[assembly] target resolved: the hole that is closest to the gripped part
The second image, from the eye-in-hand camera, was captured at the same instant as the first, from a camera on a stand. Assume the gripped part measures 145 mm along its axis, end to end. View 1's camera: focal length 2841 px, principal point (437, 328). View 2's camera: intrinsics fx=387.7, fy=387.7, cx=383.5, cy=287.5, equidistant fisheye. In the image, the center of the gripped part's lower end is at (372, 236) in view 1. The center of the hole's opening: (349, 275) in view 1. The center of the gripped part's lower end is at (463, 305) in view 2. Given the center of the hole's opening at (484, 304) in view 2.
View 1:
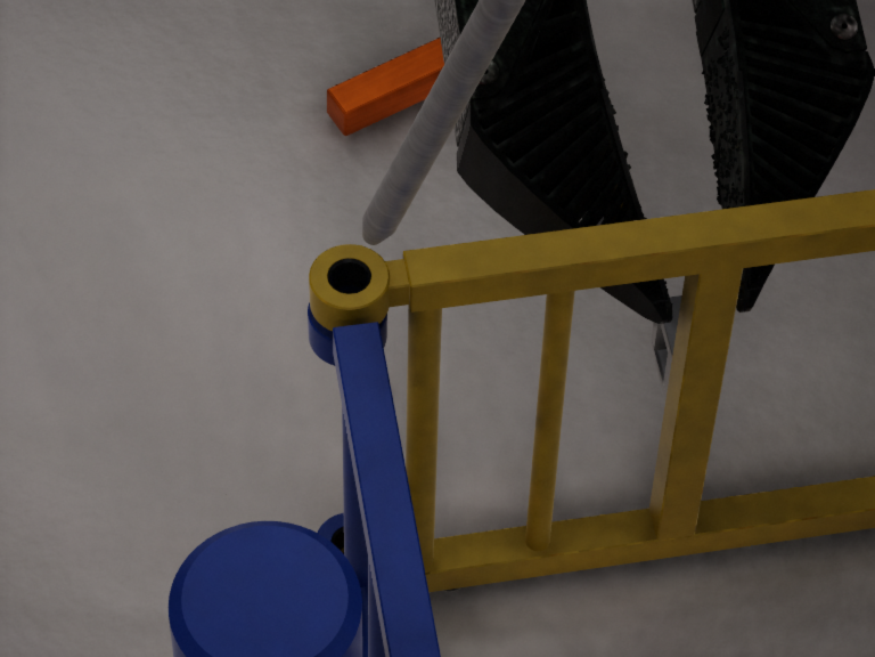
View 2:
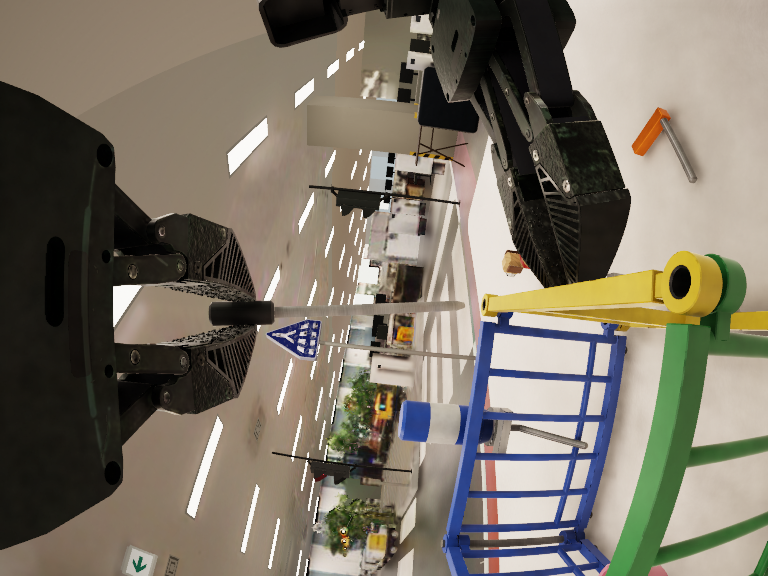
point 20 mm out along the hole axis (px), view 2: (452, 300)
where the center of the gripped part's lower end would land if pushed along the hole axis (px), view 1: (372, 282)
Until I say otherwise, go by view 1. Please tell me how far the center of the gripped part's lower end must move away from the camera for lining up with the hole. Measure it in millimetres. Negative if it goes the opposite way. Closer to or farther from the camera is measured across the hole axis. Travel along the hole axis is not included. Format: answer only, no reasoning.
1.5
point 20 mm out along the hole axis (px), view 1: (348, 205)
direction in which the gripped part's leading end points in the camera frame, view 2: [0.97, -0.02, 0.26]
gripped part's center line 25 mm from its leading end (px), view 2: (425, 307)
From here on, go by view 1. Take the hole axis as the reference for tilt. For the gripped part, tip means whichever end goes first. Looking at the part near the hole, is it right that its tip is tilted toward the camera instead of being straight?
No
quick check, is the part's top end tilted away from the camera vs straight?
no
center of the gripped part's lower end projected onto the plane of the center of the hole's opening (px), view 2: (485, 307)
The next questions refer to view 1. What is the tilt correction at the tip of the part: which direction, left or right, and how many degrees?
Right, 15°
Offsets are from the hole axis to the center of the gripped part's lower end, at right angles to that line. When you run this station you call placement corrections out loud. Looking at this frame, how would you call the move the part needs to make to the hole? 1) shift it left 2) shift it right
1
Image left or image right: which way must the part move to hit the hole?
Image left
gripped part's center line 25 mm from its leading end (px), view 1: (412, 162)
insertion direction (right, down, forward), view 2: [0.99, 0.12, 0.01]
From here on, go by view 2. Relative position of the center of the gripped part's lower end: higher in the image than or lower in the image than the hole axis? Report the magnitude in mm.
1.9 mm lower
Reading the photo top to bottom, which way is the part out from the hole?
Toward the bottom
